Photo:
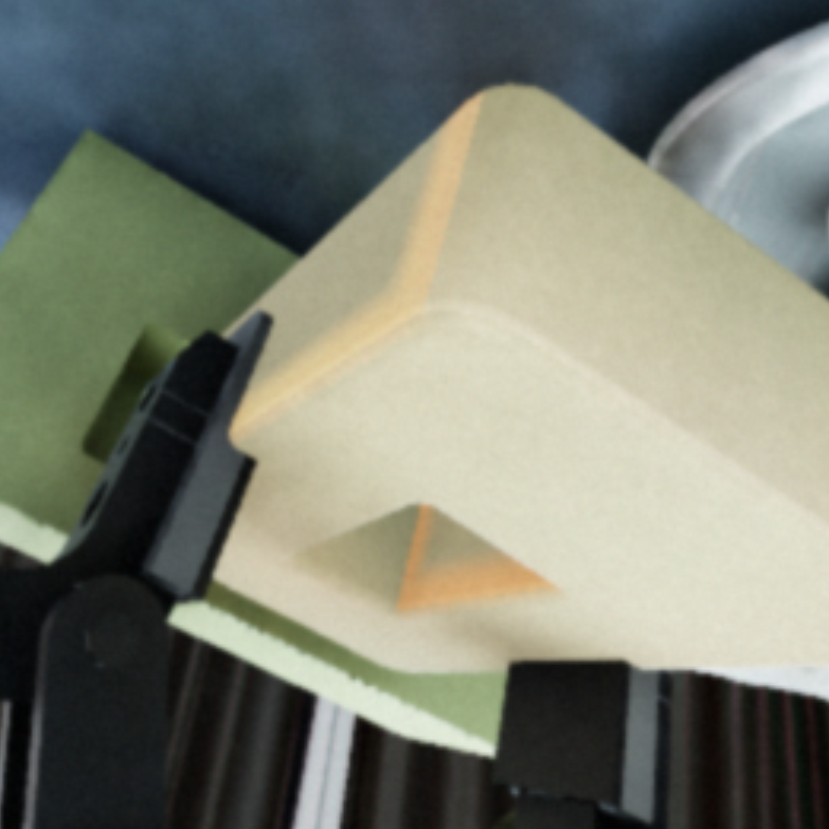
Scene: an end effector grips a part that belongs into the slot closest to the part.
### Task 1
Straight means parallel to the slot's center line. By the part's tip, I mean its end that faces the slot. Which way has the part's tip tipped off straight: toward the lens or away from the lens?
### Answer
Toward the lens, by 3.9°.

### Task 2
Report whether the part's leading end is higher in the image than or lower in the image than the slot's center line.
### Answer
lower

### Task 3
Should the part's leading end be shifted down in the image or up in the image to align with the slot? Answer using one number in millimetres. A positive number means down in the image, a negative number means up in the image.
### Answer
-14
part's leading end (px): [279, 528]
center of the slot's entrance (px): [259, 459]
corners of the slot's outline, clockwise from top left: [148, 319], [411, 467], [372, 603], [77, 450]
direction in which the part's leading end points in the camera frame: [-0.45, 0.40, 0.80]
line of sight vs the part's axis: 28.9°
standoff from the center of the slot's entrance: 4 mm
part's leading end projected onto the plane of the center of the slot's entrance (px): [270, 530]
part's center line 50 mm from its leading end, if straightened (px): [419, 493]
